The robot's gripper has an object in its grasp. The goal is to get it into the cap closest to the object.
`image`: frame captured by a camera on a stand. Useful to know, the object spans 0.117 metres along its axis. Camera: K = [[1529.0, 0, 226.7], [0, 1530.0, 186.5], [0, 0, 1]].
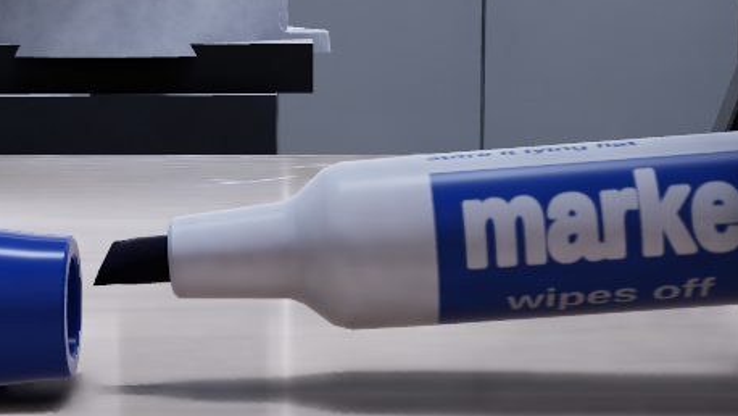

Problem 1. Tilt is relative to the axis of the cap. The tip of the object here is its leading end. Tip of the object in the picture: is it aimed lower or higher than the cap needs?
lower

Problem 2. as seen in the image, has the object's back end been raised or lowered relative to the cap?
it's been raised.

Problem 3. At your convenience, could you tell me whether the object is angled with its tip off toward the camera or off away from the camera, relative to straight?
Away

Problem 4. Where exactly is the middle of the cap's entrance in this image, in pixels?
(73, 306)

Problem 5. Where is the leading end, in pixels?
(93, 271)

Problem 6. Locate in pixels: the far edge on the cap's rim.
(80, 306)

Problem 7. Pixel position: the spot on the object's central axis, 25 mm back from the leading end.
(324, 255)

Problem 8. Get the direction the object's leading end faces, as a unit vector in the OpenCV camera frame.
[-1.00, 0.07, 0.07]

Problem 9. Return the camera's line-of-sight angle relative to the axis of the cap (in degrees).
82

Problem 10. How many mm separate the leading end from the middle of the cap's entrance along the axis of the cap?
1.9 mm

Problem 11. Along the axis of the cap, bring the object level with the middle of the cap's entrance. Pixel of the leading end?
(75, 271)

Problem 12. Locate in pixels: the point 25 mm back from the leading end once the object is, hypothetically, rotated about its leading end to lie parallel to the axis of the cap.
(325, 271)

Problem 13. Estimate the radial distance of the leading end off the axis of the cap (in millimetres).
3.9
